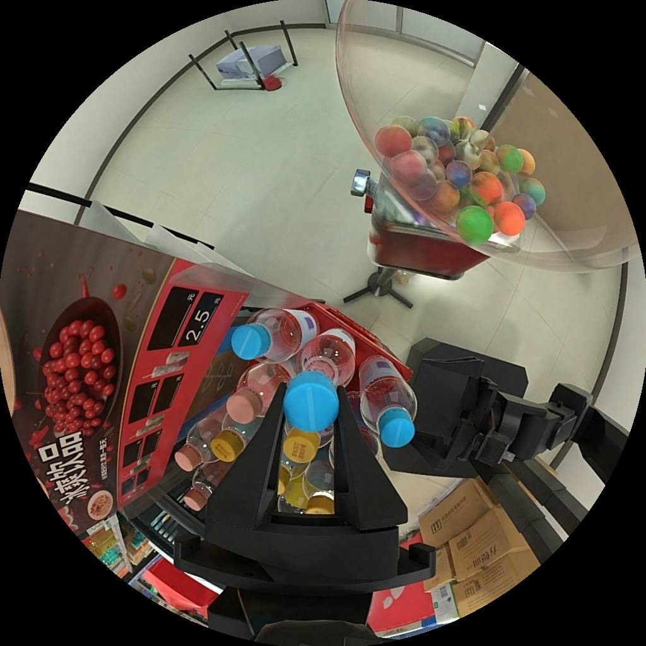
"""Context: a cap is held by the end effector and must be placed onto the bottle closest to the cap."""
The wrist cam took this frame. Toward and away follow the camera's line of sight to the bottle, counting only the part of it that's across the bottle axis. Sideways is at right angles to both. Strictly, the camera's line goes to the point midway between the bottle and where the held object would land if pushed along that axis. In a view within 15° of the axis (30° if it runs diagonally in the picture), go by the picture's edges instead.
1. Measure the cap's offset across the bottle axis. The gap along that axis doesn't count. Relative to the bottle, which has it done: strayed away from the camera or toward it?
toward
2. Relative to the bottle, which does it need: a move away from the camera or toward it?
away
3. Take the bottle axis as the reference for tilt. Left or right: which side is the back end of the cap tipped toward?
Right
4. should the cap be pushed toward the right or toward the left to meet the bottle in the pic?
toward the left
